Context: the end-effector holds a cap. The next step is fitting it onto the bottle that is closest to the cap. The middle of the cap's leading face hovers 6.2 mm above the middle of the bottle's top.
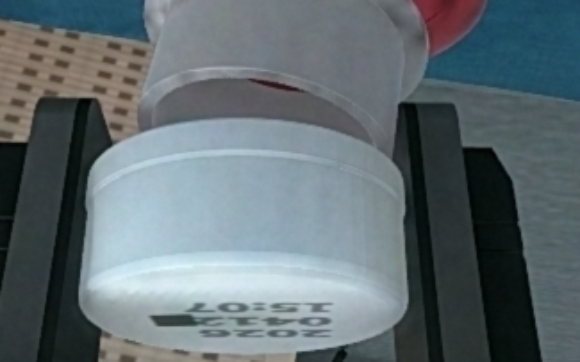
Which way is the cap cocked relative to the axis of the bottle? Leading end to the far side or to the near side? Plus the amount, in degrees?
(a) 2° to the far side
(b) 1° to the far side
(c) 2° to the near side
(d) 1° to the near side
c
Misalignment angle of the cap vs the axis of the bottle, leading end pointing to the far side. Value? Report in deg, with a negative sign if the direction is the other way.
-2
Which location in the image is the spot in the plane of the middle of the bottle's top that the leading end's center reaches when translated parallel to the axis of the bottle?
x=256, y=151
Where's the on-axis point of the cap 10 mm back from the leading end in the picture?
x=246, y=265
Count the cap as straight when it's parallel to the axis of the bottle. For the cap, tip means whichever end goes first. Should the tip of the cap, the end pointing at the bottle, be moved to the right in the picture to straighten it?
Yes
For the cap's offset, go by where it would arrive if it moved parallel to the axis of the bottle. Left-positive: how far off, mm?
1 mm
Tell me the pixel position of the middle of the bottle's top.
x=263, y=146
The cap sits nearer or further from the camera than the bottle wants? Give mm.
Further, 2 mm.
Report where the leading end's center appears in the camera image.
x=247, y=192
